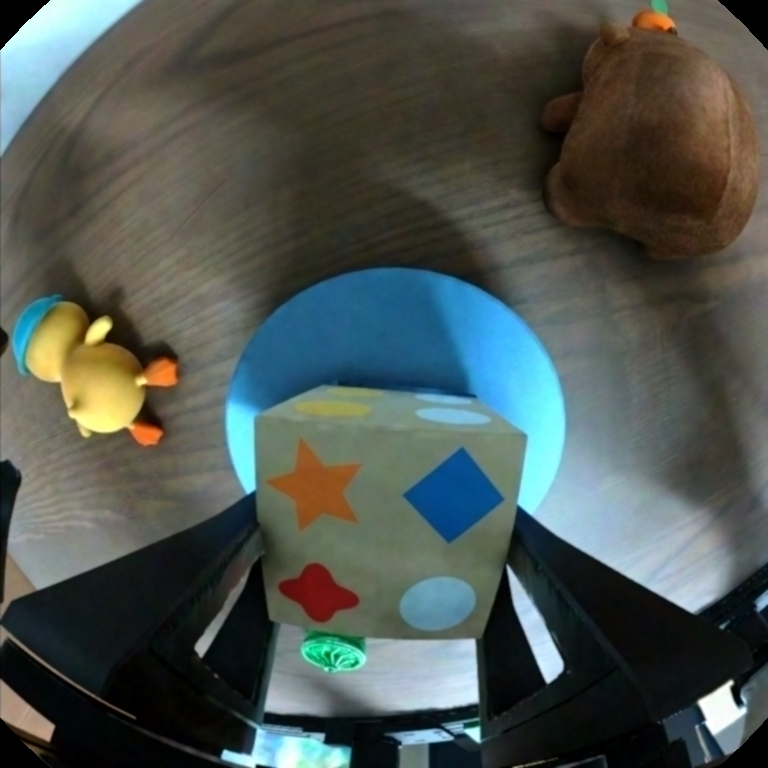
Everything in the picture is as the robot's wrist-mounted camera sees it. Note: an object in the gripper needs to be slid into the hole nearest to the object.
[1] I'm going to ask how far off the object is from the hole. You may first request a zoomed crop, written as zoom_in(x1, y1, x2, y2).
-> zoom_in(250, 310, 600, 660)
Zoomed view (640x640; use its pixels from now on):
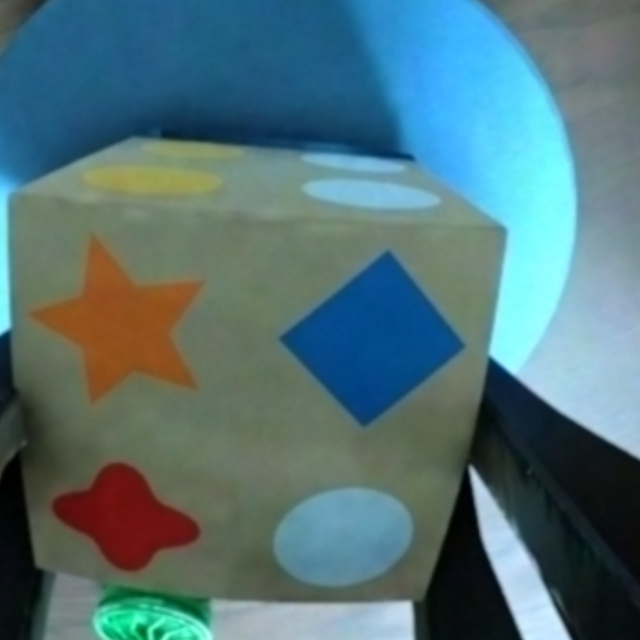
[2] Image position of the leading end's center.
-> (259, 285)
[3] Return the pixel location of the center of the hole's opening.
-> (261, 268)
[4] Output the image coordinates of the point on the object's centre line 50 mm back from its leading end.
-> (242, 444)
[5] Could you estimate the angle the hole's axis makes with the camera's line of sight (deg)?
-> 30°
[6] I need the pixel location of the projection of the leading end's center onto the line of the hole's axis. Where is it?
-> (259, 288)
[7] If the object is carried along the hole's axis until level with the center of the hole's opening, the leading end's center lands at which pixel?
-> (260, 265)
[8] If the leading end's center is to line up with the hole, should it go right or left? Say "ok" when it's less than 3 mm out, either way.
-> ok
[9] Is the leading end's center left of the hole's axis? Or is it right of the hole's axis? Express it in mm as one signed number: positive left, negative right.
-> 0.1
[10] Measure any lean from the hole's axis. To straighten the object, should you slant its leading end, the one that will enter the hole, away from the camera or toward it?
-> toward
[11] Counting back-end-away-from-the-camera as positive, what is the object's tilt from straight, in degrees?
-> -12 degrees
